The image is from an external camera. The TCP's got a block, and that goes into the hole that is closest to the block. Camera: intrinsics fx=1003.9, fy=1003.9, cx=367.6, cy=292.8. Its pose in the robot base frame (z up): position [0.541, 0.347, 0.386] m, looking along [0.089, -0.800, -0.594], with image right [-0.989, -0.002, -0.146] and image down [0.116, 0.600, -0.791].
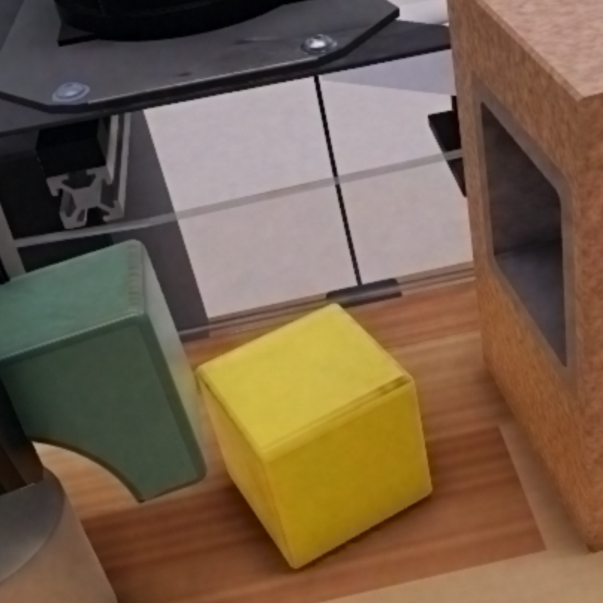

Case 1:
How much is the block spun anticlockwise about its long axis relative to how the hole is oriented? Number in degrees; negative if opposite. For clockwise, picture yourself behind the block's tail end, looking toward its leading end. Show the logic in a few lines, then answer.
Across its leading end, its midline runs from [143, 268] to [204, 430]
Matched to the hole, that would run from [144, 277] to [202, 419]
So it's rolled about 11° anticlockwise
Final answer: 11

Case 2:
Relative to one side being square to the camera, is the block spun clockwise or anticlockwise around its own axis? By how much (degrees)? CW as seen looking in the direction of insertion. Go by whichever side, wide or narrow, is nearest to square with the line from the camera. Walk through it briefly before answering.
Across its leading end, its midline runs from [143, 268] to [204, 430]
Square to the camera, that would run from [145, 261] to [204, 443]
So it's rolled about 26° clockwise
Final answer: clockwise, 26 degrees

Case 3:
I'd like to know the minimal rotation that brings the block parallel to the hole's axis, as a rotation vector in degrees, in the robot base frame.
[1, -3, -1]

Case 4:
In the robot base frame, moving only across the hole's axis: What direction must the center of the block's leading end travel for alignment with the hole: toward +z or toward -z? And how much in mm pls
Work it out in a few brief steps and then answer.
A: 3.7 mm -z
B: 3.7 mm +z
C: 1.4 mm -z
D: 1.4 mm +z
Move toward the bottom of the picture ≈ -3.9 mm, along [-0.15, 0.57, -0.81]
Move further from the camera ≈ -0.9 mm, along [0.20, -0.78, -0.59]
z: -3.9 × -0.81 + -0.9 × -0.59 = 3.7 mm
Final answer: B

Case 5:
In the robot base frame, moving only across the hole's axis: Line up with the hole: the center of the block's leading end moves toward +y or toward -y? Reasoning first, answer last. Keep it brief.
Move toward the bottom of the picture ≈ -3.9 mm, along [-0.15, 0.57, -0.81]
Move further from the camera ≈ -0.9 mm, along [0.20, -0.78, -0.59]
y: -3.9 × 0.57 + -0.9 × -0.78 = -1.5 mm
Final answer: -y

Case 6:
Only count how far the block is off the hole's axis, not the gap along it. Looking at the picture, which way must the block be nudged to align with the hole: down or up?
Up

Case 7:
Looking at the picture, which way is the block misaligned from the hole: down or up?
Down

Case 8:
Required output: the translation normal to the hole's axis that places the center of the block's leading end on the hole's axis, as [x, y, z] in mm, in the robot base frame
[0.4, -1.5, 3.7]

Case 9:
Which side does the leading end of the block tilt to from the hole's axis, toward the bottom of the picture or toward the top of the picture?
up
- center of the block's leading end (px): [175, 352]
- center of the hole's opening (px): [522, 231]
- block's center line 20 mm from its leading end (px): [45, 394]
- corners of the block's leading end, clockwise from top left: [141, 234], [198, 385], [212, 483], [145, 310]
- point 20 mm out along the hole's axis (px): [399, 265]
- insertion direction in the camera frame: [0.96, -0.26, 0.11]
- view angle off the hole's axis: 74 degrees
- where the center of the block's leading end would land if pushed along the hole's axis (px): [527, 256]
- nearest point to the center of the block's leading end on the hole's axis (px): [167, 327]
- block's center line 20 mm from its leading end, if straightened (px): [43, 388]
